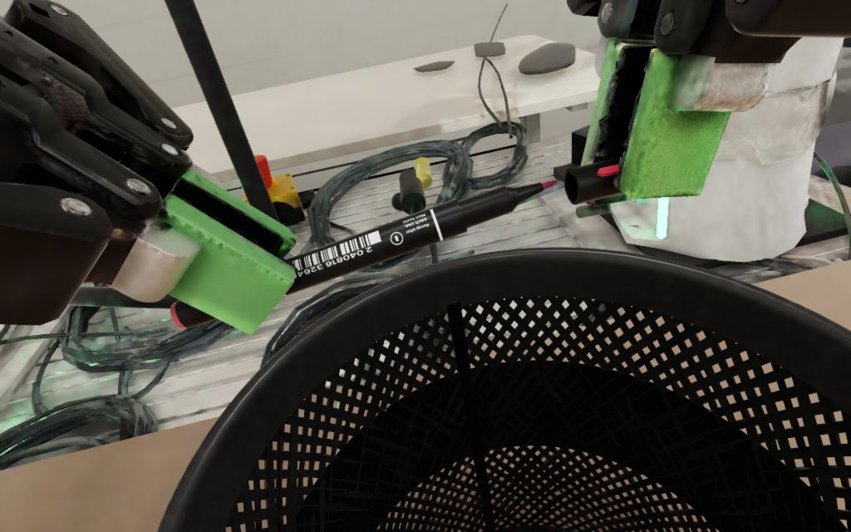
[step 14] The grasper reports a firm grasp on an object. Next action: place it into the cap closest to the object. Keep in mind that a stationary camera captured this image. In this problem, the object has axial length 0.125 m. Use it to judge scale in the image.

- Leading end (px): (557, 181)
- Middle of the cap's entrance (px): (571, 187)
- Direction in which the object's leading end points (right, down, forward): [0.94, -0.33, -0.03]
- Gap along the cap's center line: 2.2 mm
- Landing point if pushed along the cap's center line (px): (564, 179)
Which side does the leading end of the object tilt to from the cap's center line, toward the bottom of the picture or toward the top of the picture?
Up
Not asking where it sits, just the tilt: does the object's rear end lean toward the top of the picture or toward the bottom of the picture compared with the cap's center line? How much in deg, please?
Down, 6°
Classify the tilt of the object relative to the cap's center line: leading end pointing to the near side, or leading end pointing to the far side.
Near side
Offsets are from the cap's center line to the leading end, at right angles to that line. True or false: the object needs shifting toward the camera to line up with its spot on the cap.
True
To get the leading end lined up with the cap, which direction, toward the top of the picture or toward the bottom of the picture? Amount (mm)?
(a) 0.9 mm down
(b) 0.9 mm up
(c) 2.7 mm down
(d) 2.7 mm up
c
